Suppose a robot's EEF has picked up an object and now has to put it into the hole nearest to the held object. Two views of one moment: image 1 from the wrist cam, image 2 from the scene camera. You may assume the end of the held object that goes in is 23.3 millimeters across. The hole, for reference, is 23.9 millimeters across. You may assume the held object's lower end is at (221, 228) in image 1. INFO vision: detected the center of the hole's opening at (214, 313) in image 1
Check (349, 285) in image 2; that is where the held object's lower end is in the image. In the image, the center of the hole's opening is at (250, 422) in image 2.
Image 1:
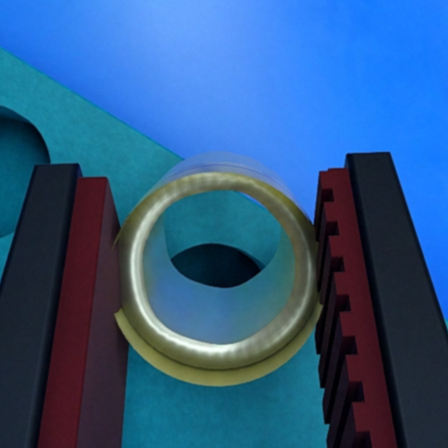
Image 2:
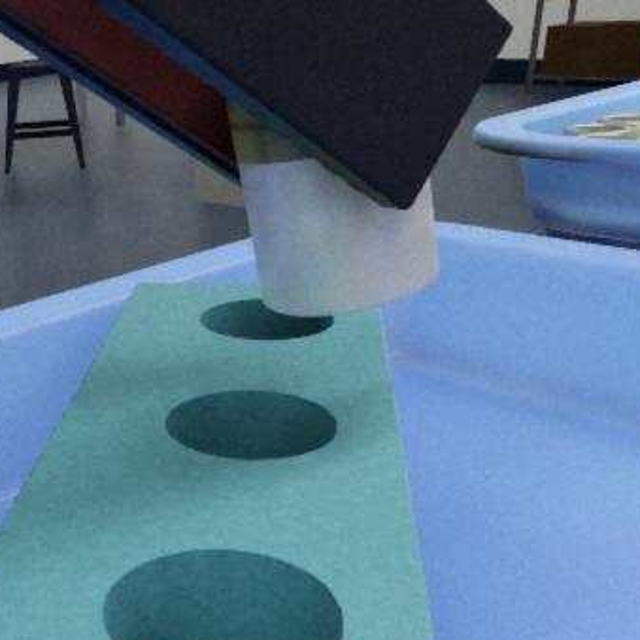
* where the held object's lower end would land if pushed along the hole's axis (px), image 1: (214, 228)
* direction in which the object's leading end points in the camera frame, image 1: [-0.01, -0.09, 1.00]
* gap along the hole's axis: 17.8 mm
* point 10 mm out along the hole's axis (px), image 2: (252, 355)
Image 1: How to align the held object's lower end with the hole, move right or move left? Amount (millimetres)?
0.0 mm
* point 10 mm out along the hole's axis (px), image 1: (218, 320)
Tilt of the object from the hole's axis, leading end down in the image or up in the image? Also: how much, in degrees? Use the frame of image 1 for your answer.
up, 10°
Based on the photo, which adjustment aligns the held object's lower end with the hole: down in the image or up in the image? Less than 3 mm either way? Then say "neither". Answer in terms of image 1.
down
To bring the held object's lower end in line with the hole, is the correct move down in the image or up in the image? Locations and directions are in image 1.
down
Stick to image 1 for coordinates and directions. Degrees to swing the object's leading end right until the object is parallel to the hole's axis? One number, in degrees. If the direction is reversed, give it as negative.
-5
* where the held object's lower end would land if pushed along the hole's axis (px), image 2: (340, 405)
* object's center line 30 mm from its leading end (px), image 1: (217, 280)
